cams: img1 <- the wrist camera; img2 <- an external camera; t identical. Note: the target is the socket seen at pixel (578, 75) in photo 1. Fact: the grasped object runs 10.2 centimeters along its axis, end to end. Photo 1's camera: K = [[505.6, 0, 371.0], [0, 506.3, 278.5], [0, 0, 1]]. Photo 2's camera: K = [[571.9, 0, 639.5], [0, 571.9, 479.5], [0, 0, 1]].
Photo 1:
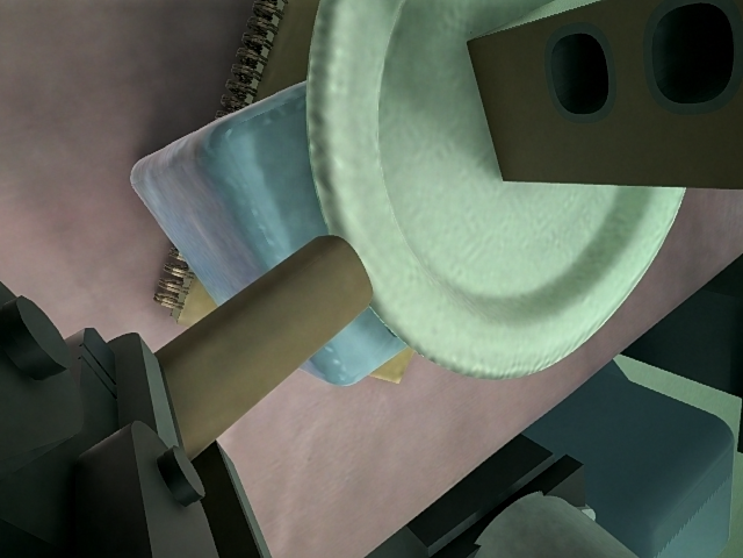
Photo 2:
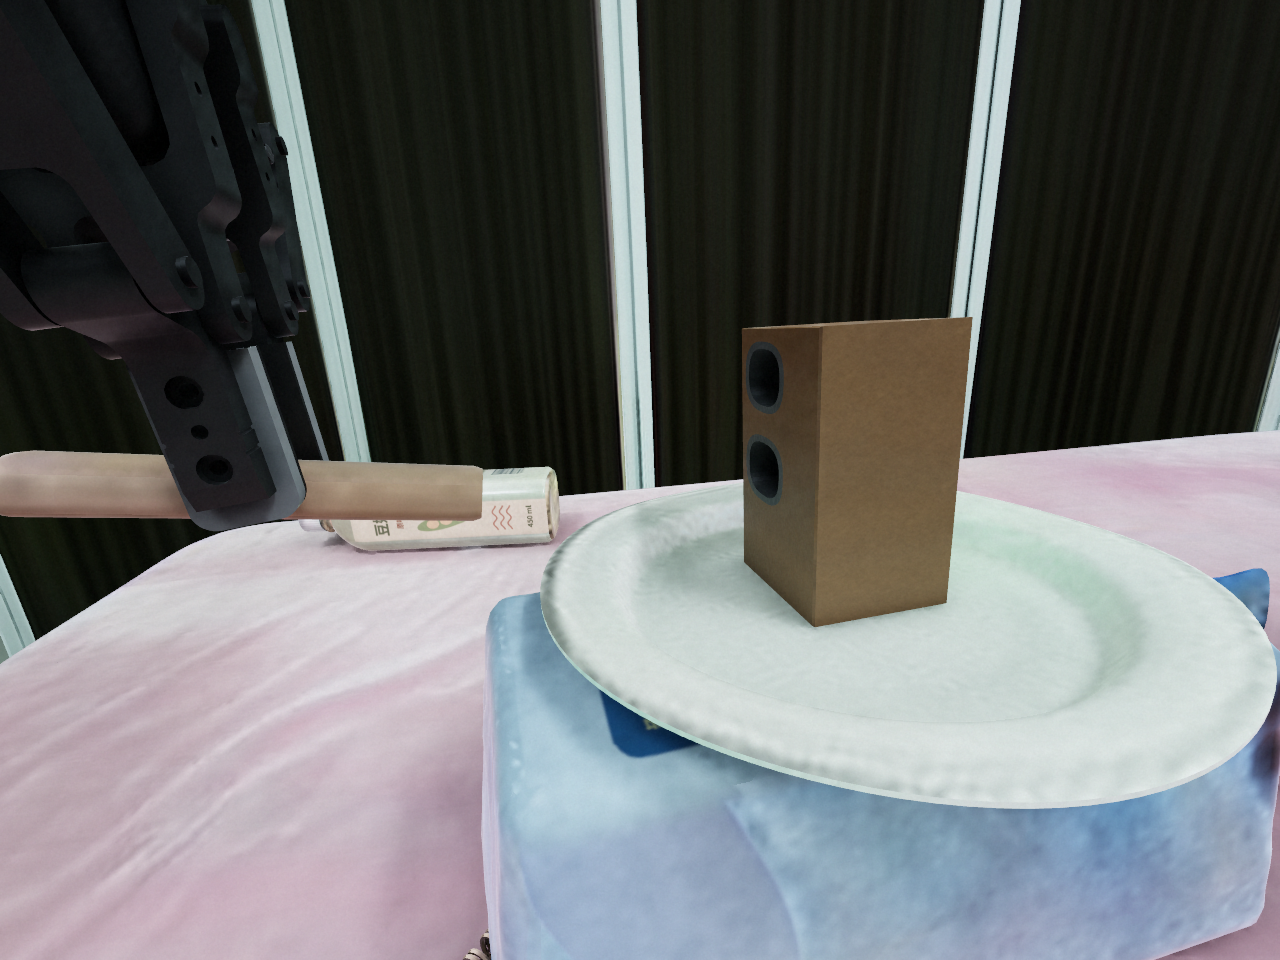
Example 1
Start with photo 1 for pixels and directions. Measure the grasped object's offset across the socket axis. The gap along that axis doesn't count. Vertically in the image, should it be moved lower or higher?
Higher
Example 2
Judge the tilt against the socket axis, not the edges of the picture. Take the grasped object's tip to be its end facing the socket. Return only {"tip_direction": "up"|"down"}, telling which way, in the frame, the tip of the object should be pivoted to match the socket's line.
{"tip_direction": "down"}
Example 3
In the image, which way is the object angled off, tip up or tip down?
Tip up
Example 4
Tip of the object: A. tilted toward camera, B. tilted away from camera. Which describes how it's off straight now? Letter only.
B
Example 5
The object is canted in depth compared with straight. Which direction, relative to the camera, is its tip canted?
Away from the camera
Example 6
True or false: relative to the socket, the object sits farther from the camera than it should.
False
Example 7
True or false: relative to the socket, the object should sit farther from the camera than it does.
True
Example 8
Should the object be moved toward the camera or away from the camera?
away from the camera
